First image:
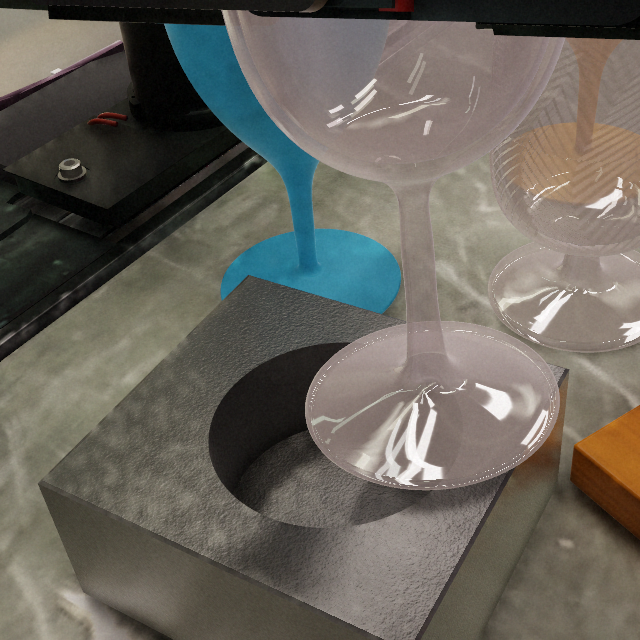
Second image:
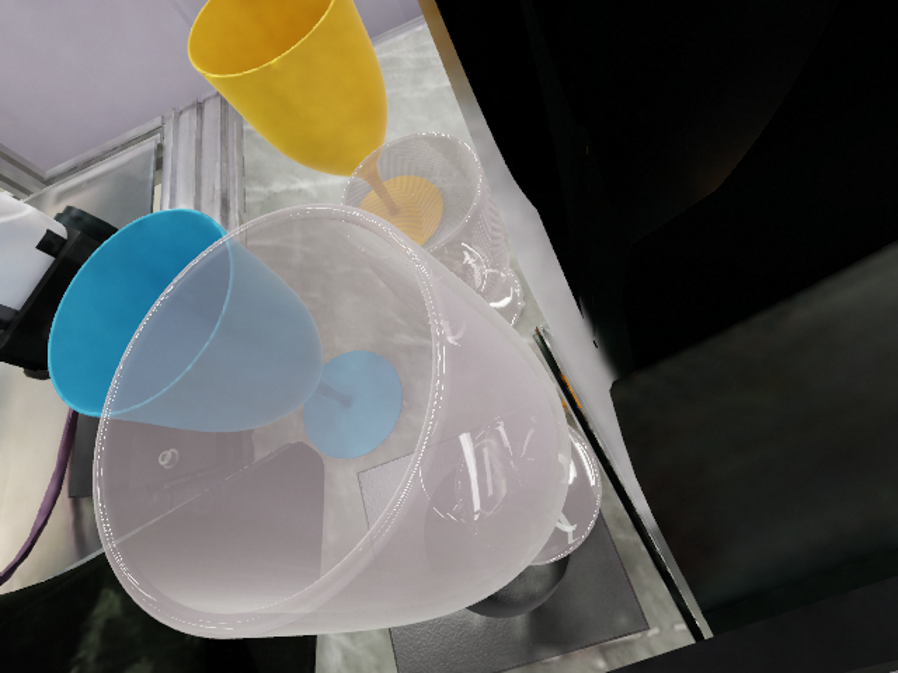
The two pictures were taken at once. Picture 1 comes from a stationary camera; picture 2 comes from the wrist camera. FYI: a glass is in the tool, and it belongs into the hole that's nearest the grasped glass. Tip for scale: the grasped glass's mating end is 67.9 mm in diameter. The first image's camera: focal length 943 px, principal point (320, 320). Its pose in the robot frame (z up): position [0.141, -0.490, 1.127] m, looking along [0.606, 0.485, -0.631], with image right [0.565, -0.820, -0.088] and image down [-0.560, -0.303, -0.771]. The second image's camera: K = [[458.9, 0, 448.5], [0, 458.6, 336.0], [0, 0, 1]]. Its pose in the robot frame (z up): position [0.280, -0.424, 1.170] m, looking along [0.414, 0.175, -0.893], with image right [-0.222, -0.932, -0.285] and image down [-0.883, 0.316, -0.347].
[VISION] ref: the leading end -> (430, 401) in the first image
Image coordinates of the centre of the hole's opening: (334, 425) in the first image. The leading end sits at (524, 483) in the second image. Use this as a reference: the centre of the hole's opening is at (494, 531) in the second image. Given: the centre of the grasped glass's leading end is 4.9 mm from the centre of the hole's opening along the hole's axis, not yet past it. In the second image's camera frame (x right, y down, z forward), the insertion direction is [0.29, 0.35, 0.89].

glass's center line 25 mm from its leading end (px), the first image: (424, 326)
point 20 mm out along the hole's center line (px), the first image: (328, 371)
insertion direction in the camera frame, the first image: [0.09, 0.77, 0.63]
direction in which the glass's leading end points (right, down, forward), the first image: [0.13, 0.81, 0.57]
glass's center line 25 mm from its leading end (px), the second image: (511, 478)
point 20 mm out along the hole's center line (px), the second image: (484, 533)
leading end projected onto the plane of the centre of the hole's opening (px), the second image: (526, 484)
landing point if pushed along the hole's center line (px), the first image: (430, 414)
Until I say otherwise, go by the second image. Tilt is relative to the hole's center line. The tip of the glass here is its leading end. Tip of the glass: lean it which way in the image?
Left
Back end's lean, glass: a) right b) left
b
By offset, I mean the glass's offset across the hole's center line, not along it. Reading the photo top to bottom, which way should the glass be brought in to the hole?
Toward the bottom
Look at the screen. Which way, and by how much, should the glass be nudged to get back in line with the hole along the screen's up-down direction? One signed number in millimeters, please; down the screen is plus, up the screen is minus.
+21.0 mm
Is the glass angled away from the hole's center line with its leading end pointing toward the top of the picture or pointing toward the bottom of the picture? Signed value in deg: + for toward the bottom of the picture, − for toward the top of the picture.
+1
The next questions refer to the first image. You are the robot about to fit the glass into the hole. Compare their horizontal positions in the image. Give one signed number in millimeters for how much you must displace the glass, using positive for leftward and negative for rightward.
+26.4 mm
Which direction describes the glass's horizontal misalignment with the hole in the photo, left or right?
Right
